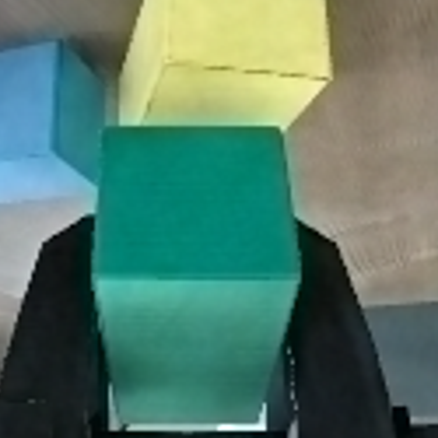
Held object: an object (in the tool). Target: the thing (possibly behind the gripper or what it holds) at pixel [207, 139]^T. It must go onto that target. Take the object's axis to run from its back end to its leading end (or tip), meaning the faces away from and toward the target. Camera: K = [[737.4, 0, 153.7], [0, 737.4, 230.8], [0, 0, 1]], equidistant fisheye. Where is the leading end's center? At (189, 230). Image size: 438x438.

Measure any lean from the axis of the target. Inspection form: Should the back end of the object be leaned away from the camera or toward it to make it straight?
The back end should be leaned 20.1° away from the camera.
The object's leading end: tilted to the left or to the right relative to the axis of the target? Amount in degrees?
left, 0.3°
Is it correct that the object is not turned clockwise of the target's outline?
Yes
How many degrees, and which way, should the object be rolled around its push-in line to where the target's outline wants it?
11.3° clockwise.
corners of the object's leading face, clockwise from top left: (99, 122), (283, 123), (251, 306), (121, 306)
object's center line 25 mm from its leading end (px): (190, 348)
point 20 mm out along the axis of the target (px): (209, 238)
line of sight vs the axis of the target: 68.4°
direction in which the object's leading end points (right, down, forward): [0.02, -0.82, 0.57]
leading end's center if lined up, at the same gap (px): (208, 227)
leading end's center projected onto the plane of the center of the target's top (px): (188, 143)
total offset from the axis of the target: 4.2 mm
